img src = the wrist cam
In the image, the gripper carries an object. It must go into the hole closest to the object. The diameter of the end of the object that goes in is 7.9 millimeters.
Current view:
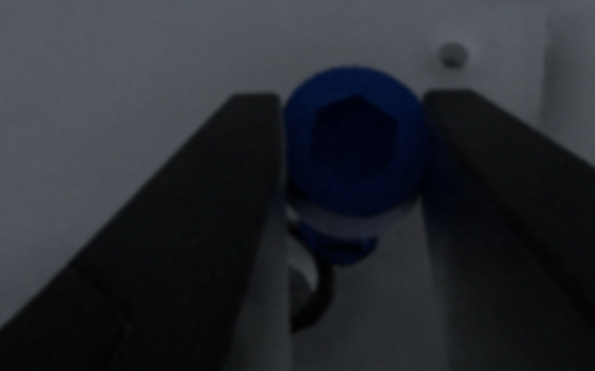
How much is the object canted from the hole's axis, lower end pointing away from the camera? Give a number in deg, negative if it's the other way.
8.1
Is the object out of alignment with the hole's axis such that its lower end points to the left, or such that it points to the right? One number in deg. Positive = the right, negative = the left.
-0.5
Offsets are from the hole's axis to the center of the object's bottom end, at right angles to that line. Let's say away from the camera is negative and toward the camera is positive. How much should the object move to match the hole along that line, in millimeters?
+2.7 mm
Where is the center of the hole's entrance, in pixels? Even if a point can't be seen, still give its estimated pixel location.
(271, 273)
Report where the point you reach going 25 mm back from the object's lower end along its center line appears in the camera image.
(352, 148)
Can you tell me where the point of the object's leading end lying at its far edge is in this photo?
(340, 184)
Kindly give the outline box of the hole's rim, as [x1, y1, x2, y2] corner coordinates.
[225, 229, 316, 319]
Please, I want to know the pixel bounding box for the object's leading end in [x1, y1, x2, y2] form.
[299, 185, 379, 267]
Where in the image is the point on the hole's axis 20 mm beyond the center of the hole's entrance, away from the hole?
(270, 192)
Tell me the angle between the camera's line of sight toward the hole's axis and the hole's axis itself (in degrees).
20.2°
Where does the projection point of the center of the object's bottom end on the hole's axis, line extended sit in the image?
(270, 247)
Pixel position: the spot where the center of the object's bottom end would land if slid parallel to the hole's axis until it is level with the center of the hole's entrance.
(336, 252)
